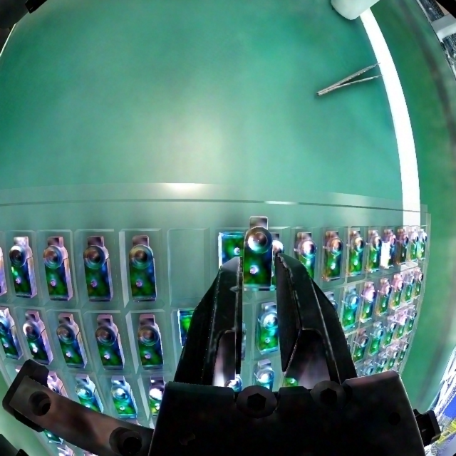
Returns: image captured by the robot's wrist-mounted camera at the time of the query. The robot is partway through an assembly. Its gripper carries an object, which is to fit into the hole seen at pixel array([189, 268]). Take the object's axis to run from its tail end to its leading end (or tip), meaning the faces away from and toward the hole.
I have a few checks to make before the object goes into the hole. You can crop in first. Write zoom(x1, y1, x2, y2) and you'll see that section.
zoom(120, 110, 370, 360)
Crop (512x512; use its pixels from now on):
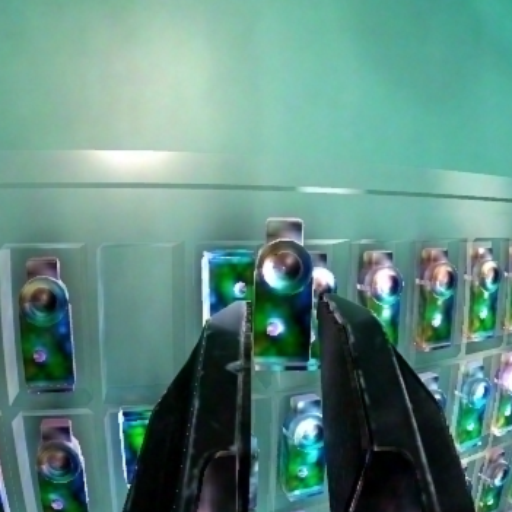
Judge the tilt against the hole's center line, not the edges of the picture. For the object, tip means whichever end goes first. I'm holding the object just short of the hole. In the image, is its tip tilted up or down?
Up
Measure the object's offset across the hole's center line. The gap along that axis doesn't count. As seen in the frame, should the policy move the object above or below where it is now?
Below
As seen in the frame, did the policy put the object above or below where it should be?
Above
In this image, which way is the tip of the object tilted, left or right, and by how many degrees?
Right, 20.6 degrees
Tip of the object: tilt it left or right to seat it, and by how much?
Left by 20.6°
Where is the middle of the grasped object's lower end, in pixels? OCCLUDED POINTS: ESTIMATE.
(281, 290)
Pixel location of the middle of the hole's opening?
(142, 324)
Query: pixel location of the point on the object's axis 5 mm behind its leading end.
(283, 295)
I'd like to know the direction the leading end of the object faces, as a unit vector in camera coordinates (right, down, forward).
[0.07, -0.12, 0.99]
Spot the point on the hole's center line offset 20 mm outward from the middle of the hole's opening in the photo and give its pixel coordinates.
(155, 345)
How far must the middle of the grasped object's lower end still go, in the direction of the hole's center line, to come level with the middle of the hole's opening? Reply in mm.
Hard to tell when looking along the axis: probably 5 to 18 mm. A side view would settle it.
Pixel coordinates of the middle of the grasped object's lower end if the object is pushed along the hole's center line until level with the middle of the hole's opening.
(256, 281)
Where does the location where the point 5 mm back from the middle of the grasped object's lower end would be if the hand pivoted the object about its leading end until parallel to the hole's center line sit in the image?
(291, 293)
